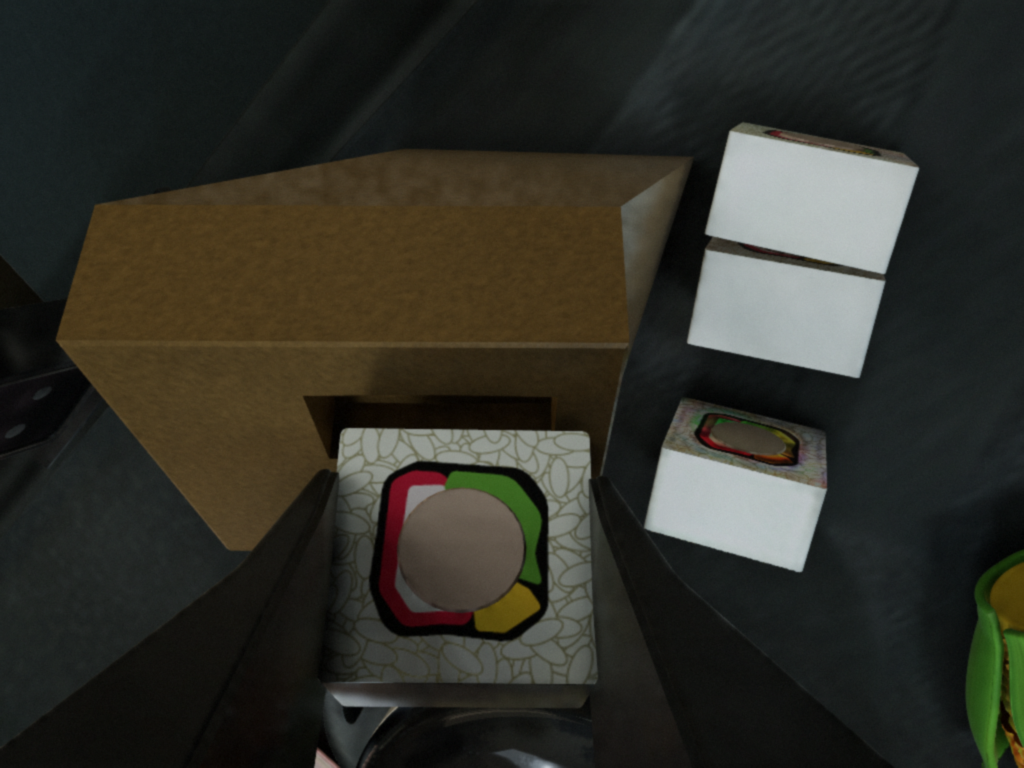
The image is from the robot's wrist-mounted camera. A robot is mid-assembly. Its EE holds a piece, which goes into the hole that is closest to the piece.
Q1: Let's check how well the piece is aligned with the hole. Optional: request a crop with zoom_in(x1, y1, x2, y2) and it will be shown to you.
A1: zoom_in(180, 168, 780, 768)
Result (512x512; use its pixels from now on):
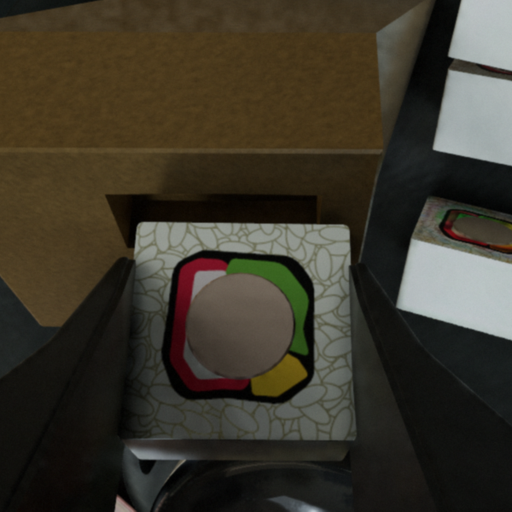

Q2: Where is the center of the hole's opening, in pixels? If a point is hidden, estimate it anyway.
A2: (218, 223)

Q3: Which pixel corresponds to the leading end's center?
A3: (244, 246)

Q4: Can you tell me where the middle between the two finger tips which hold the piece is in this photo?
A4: (248, 292)

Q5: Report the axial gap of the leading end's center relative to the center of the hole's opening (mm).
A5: 5

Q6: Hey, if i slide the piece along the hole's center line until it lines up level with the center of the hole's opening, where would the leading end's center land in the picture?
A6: (245, 220)

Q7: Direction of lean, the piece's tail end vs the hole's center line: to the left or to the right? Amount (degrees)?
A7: 0 deg

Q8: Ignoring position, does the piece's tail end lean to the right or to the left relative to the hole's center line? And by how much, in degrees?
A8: 0 deg

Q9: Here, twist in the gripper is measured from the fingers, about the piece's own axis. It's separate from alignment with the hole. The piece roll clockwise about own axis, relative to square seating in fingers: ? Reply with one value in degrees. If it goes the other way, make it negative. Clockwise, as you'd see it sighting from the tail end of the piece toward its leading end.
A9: -1

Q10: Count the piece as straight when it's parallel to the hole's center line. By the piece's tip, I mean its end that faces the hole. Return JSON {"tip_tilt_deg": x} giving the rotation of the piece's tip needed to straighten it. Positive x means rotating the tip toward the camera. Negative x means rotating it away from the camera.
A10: {"tip_tilt_deg": -2}

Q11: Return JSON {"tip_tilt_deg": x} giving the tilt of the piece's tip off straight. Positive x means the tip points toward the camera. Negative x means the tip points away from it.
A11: {"tip_tilt_deg": 2}

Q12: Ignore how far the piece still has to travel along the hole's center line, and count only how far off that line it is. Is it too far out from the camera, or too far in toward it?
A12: Too far in toward the camera, 2 mm.

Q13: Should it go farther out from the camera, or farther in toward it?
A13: Farther out from the camera, 2 mm.
